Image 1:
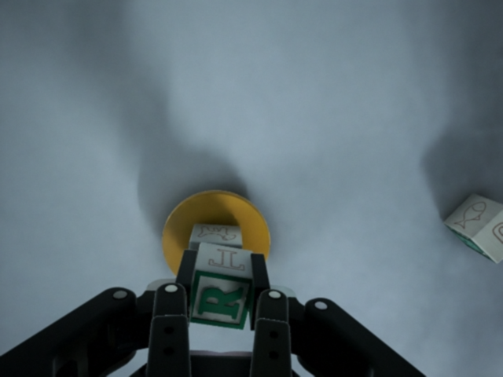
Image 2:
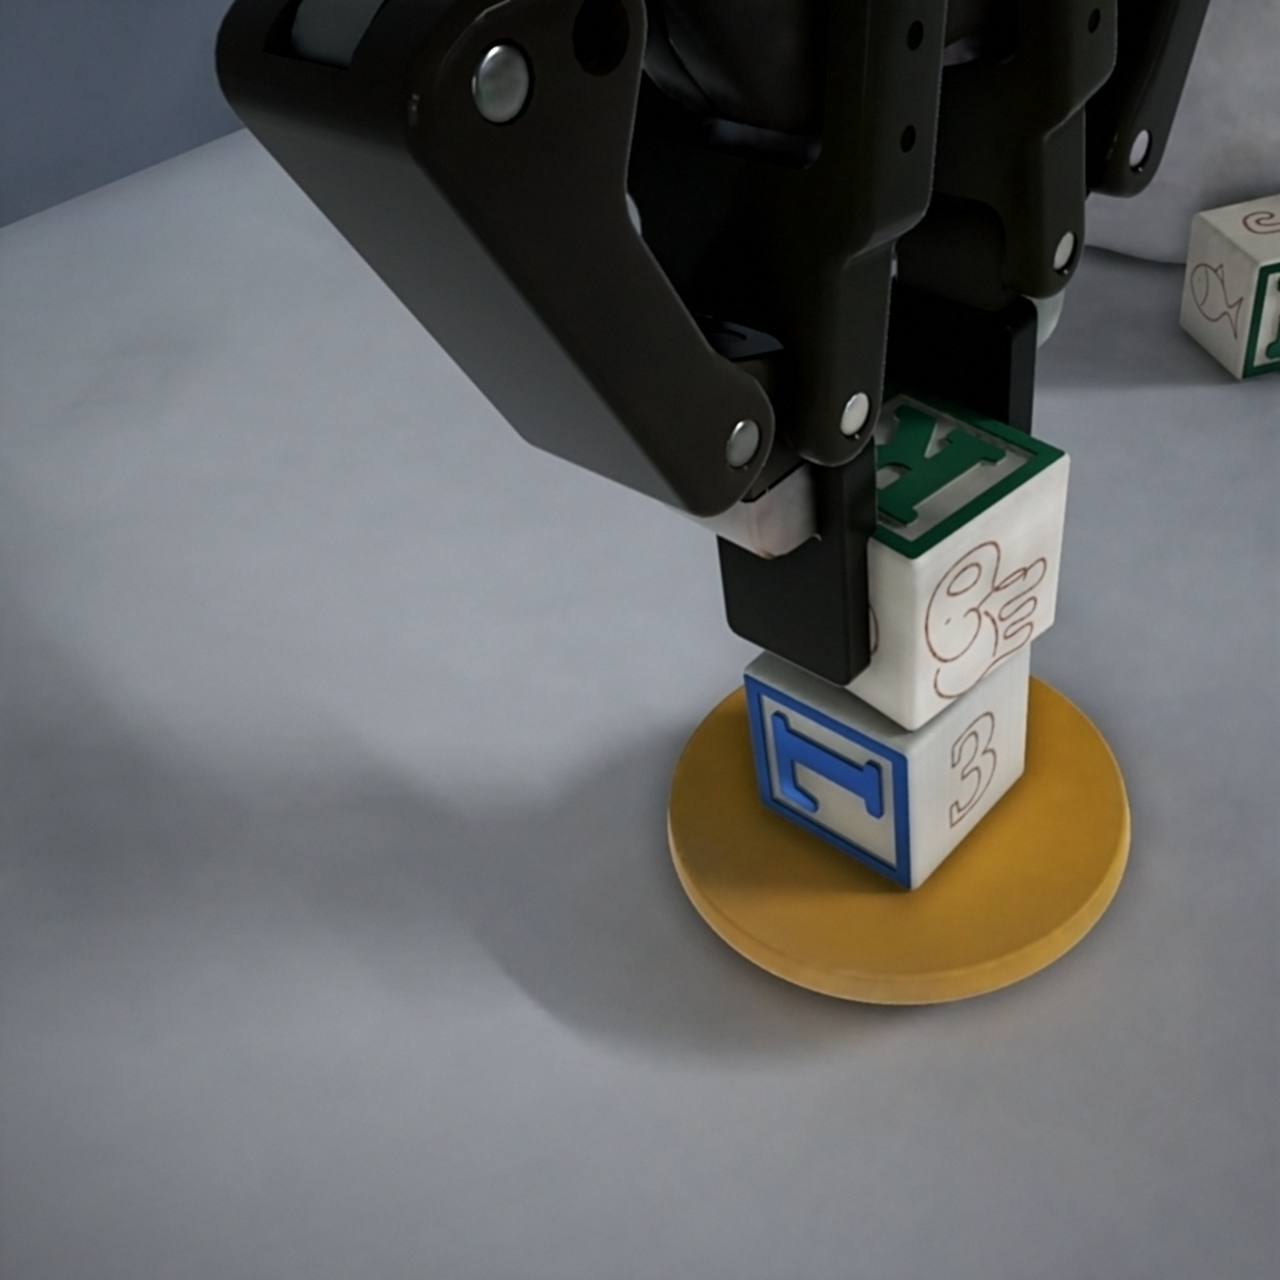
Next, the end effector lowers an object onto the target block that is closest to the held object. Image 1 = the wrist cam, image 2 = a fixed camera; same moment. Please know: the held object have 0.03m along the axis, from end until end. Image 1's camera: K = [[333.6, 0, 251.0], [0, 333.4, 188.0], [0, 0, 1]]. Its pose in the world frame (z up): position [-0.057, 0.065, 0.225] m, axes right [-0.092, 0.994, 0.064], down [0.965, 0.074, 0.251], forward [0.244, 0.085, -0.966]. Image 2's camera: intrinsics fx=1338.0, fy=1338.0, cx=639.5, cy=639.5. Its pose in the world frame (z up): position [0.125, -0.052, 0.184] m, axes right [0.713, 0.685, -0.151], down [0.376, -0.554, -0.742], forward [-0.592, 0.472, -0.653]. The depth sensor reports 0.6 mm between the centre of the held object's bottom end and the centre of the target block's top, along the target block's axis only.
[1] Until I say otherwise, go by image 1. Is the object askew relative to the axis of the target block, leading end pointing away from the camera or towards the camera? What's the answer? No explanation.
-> Towards
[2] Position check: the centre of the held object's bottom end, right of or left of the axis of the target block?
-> Right
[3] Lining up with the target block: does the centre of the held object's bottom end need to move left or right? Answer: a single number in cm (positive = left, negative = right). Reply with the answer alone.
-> +0.44
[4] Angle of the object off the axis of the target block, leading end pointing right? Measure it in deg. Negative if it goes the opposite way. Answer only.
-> 0
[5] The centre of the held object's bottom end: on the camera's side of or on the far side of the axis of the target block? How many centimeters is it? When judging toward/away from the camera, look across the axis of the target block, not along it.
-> Far side, 0.04 cm
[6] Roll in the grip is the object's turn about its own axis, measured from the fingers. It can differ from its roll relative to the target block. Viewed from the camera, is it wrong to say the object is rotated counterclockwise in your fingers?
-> Yes
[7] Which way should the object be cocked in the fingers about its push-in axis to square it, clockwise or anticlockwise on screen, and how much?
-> anticlockwise, 7°
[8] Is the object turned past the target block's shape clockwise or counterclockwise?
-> clockwise
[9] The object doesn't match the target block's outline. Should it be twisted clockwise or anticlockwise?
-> anticlockwise
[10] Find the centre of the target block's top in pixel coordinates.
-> (214, 267)
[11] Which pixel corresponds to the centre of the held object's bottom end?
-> (222, 269)
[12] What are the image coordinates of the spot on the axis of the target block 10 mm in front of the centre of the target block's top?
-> (213, 276)
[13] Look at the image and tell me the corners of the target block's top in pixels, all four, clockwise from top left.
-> (188, 241), (243, 244), (238, 292), (186, 290)
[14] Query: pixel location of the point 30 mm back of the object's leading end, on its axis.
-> (220, 300)
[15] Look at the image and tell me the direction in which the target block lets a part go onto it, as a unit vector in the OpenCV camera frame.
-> [-0.06, -0.25, 0.97]
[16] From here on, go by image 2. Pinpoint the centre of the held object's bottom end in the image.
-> (905, 630)
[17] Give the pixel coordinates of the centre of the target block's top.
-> (885, 649)
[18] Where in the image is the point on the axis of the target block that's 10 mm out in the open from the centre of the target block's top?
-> (882, 596)
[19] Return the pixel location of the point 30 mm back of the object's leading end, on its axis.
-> (905, 462)
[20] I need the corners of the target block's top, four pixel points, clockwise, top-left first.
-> (737, 668), (863, 558), (1035, 630), (910, 756)
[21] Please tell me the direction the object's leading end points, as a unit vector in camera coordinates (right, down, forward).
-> [0.13, 0.73, 0.67]
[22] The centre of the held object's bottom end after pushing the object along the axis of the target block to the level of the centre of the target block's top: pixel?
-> (905, 633)
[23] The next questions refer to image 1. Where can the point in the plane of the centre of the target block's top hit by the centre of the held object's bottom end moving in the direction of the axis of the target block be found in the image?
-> (222, 268)
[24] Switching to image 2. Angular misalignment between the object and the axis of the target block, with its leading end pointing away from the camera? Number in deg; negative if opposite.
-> +1
